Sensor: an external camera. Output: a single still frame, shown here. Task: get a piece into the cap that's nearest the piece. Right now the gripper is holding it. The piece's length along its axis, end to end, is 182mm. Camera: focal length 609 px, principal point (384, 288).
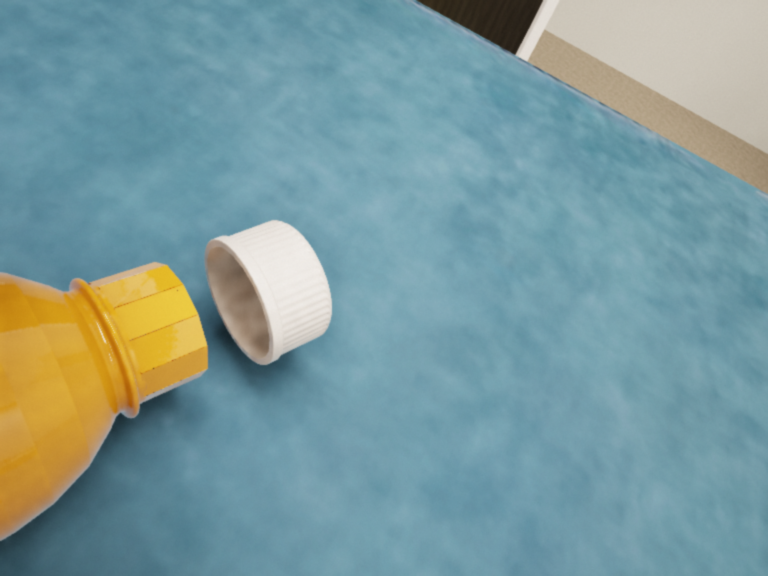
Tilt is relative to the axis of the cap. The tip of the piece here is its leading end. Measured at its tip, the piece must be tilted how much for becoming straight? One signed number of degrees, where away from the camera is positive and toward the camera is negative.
-4°
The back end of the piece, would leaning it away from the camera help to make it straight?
Yes
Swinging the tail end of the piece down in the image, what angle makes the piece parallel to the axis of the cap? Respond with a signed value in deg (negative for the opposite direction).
1
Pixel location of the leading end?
(177, 319)
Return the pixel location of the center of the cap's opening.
(236, 303)
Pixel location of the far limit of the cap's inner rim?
(219, 310)
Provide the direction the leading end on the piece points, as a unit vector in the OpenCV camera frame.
[0.74, -0.33, 0.58]
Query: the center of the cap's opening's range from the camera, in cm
19.0 cm
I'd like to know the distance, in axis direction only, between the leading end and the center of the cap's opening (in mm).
18
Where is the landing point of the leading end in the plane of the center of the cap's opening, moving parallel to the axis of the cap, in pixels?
(232, 296)
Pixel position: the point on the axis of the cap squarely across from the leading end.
(182, 326)
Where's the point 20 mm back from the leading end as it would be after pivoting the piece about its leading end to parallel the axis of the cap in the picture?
(108, 348)
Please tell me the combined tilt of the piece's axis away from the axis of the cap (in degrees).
4
